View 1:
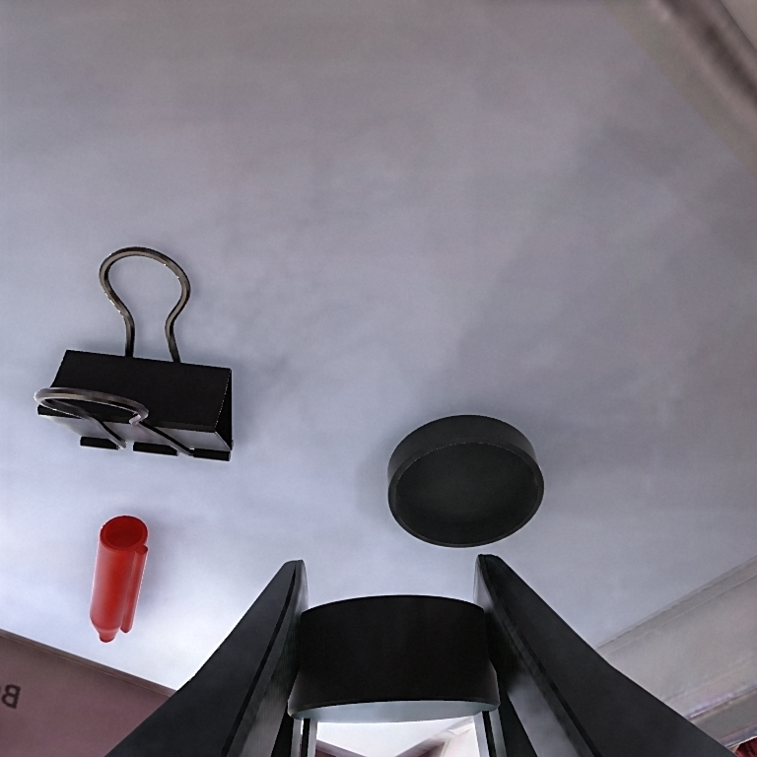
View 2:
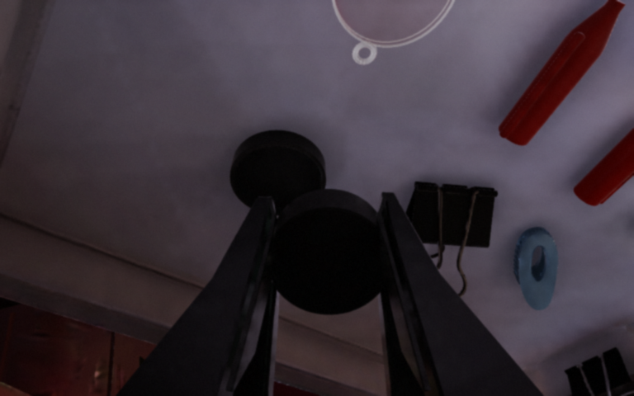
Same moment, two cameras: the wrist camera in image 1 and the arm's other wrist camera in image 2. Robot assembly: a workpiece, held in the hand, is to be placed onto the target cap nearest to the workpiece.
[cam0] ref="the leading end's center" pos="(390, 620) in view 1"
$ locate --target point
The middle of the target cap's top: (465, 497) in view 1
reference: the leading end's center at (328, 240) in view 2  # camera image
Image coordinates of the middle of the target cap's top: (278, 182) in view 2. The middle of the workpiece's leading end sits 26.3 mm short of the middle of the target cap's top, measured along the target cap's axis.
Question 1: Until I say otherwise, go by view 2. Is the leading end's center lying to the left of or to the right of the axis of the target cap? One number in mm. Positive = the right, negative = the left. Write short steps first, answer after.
Leading end at (328, 240), target cap at (278, 182)
Gap along the axis ≈ 26.3 mm
Pushed straight on, it lands at (325, 179)
Its miss has a component of 47.6 px to the right
Scale that way ≈ 3.08 px/mm
Offset = 47.6 / 3.08 = 15.5 mm
=> 15.5

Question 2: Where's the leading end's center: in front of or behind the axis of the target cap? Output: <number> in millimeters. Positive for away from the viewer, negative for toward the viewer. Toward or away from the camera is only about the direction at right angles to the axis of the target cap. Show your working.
View 2: leading end at (328, 240), target cap at (278, 182)
View 1: leading end at (390, 620), target cap at (465, 497)
Let g be the gap along the axis, d the offset away from view 2's camera, and s the offset to the right in view 2
s ≈ 15.5 mm
In view 2 it looks 15.0 mm out along the axis: 0.65 g + 0.76 d - 0.06 s = 15.0
In view 1 it looks 17.5 mm out along the axis: 0.73 g - 0.66 d - 0.17 s = 17.5
Solving: g = 26.2 mm, d = -1.5 mm
=> -1.5

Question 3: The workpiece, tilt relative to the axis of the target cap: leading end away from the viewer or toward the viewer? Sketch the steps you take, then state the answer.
If it were straight, the workpiece would be seen about 48° from end-on
It's seen about 28° from end-on
Its rear end leans 48 - 28 = 20° toward the viewer, so its leading end points away from the viewer
=> away
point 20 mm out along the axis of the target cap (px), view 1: (480, 584)
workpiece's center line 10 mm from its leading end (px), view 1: (393, 690)
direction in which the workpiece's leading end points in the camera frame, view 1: [-0.03, -0.81, 0.59]
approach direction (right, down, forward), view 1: [0.00, -0.56, 0.83]
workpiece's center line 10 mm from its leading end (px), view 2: (328, 258)
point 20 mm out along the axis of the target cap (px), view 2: (274, 226)
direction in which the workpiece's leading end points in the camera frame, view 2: [0.02, -0.38, 0.92]
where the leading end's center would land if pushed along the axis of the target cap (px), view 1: (388, 500)
